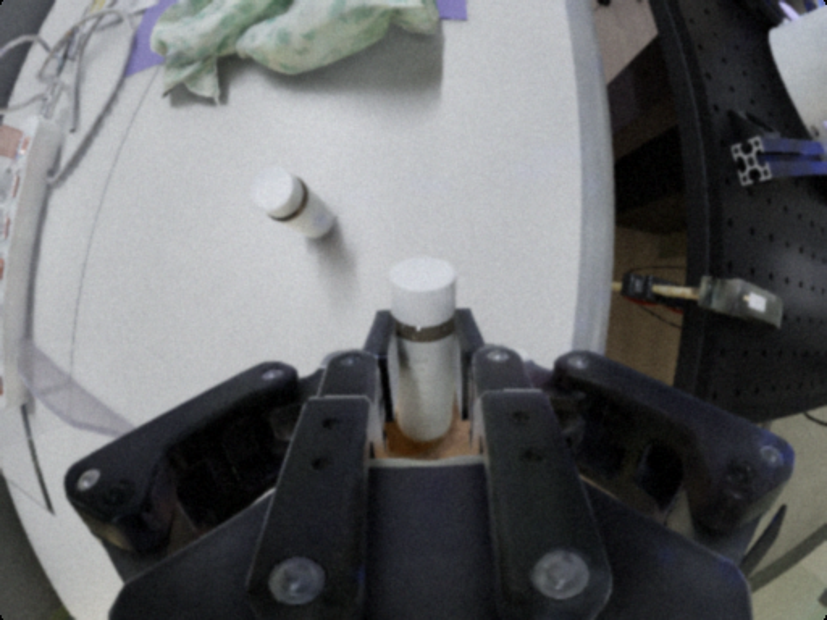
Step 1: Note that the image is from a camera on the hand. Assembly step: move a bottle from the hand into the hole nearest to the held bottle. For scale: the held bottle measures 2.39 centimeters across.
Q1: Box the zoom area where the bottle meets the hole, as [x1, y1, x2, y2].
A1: [300, 190, 600, 490]
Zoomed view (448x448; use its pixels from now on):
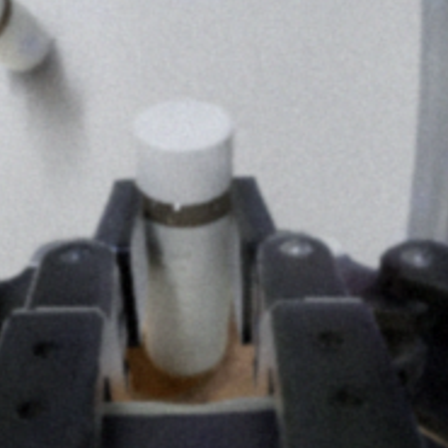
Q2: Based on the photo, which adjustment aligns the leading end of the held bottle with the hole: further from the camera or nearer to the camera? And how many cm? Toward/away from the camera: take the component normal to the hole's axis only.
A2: Nearer, 0.39 cm
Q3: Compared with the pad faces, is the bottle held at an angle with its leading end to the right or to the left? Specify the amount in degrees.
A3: Left, 1°
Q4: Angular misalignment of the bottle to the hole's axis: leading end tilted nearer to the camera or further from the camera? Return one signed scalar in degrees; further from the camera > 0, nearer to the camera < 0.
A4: 5
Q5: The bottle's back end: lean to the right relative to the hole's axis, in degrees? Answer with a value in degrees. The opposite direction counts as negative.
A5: -2
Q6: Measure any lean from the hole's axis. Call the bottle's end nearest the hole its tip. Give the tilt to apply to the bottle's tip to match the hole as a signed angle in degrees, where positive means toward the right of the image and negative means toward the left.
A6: -2°
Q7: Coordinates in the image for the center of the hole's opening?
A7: (161, 361)
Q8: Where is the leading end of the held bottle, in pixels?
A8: (186, 348)
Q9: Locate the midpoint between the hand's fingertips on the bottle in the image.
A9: (184, 217)
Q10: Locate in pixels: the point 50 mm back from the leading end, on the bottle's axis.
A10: (184, 223)
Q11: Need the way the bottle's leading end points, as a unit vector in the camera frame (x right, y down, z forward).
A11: [0.03, 0.81, 0.59]
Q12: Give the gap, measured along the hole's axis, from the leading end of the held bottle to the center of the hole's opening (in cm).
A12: 0.20 cm
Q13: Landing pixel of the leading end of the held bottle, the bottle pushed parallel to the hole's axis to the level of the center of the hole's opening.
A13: (186, 352)
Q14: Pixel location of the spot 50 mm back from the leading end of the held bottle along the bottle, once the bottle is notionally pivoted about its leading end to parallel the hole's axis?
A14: (192, 212)
